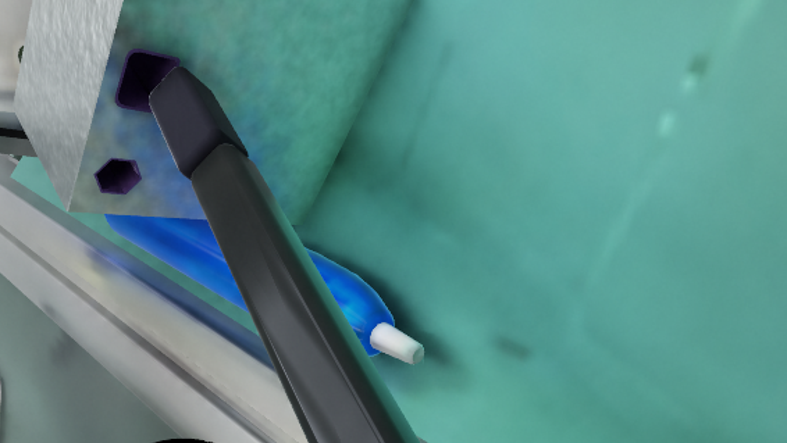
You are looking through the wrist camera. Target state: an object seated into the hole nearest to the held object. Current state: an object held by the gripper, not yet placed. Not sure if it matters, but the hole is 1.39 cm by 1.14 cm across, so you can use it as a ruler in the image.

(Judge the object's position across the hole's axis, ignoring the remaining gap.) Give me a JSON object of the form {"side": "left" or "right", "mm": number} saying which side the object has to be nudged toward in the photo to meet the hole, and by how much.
{"side": "left", "mm": 5}
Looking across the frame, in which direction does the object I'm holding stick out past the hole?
To the right.
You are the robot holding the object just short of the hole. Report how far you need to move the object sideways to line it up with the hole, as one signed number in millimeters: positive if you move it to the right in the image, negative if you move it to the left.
-5 mm
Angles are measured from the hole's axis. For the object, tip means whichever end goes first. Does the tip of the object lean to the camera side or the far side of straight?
It leans to the far side, by 13.8°.
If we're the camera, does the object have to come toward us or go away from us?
toward us
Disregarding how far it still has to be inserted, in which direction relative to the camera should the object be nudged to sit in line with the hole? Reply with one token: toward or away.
toward
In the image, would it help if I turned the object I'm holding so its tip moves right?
No
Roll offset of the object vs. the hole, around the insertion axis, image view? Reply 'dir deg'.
cw 25.4
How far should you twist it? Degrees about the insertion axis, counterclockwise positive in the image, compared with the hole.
+25.4
